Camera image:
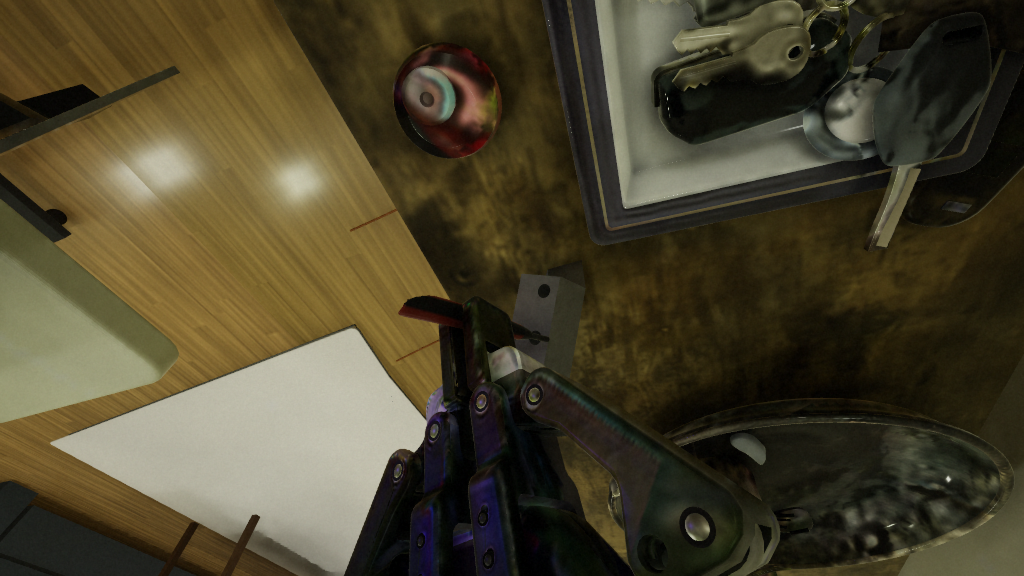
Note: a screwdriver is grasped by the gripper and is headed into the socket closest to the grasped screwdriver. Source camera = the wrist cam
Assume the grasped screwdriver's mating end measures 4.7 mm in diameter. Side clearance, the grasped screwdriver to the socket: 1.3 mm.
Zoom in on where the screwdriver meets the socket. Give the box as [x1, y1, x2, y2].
[500, 280, 600, 380]
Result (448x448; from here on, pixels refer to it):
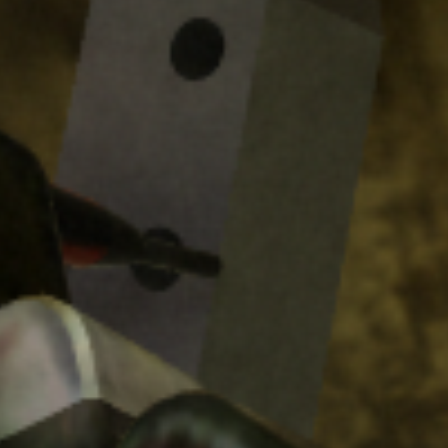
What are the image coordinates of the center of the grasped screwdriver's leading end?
(210, 266)
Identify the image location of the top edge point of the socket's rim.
(163, 226)
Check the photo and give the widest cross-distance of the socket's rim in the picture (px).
66 px
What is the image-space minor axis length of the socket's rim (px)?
54 px
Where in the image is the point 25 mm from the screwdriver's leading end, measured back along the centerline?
(79, 235)
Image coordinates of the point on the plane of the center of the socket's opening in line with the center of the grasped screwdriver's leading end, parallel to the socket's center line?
(211, 266)
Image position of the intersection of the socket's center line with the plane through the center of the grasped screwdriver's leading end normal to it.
(157, 259)
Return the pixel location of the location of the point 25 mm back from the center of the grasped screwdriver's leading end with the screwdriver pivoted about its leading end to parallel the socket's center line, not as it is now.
(77, 237)
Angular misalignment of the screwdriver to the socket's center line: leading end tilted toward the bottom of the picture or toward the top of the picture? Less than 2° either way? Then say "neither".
neither
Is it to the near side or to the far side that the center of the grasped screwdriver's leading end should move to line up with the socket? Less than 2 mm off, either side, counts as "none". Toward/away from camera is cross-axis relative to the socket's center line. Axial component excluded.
Far side
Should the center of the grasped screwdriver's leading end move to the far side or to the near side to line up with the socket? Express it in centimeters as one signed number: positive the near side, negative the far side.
-0.70
